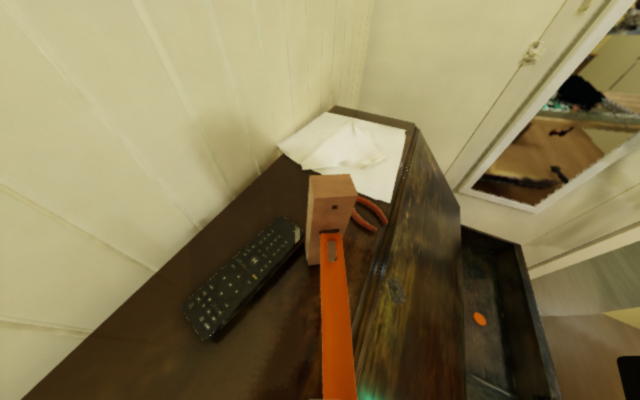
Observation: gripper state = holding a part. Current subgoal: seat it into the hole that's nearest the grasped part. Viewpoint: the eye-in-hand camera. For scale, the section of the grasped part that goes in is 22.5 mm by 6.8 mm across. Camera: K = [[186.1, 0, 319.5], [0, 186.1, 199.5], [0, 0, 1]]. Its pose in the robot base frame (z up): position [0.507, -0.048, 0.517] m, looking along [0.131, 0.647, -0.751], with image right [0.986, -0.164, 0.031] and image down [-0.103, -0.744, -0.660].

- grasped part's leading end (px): (330, 234)
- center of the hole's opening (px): (329, 231)
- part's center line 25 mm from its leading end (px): (332, 256)
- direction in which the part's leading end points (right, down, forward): [-0.01, -0.69, 0.73]
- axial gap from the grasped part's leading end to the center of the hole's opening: 8.6 mm
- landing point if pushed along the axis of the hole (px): (329, 227)
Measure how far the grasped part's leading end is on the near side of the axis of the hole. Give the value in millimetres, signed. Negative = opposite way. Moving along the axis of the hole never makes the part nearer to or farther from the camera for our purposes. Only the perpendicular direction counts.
9.1
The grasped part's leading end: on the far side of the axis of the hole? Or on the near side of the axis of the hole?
near side
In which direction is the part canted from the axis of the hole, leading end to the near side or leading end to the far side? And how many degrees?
7° to the far side
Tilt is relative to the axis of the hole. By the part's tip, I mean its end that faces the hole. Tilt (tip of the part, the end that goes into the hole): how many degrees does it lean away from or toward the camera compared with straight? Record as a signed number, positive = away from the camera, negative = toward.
7°
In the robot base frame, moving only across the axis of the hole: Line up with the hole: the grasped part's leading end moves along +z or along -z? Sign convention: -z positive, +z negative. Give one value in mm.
9.1
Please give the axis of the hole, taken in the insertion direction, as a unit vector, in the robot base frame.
[0.00, 1.00, 0.00]
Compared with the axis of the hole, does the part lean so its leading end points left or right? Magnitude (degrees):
8° right
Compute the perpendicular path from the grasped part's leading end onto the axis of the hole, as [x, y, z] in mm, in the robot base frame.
[0.8, 0.0, -9.1]
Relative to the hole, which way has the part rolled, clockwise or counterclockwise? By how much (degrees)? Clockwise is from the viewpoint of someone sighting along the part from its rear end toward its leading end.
6° counterclockwise
